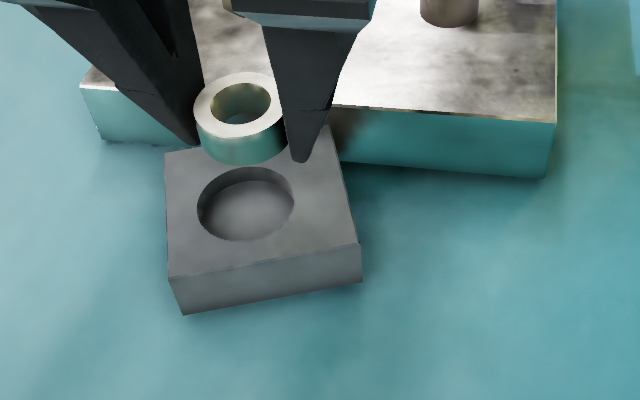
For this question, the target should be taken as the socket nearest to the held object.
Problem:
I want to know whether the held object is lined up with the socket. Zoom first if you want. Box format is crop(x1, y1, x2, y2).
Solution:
crop(140, 50, 360, 270)
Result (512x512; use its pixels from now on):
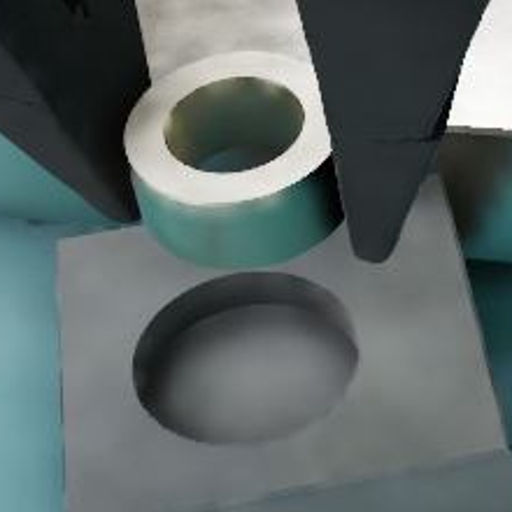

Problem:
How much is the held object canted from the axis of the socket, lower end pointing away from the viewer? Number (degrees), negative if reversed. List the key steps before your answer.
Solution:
If it were straight, the held object would be seen about 47° from end-on
It's seen about 47° from end-on
Its tail end leans 47 - 47 = 0°
Answer: 0

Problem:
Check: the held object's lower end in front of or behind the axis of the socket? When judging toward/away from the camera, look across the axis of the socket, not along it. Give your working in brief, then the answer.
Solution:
Lower end at (249, 191), socket at (245, 354)
Gap along the axis ≈ 22.2 mm
Pushed straight in, it lands at (277, 320)
Its miss has a component of 26.2 px away from the viewer
Scale that way ≈ 5.98 px/mm
Offset = 26.2 / 5.98 = 4.4 mm
Answer: behind
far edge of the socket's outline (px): (227, 274)
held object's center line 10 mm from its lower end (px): (234, 126)
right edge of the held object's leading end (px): (355, 167)
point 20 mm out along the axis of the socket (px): (217, 240)
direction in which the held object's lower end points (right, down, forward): [0.08, 0.64, 0.76]
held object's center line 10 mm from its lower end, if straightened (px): (234, 126)
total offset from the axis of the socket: 6.5 mm
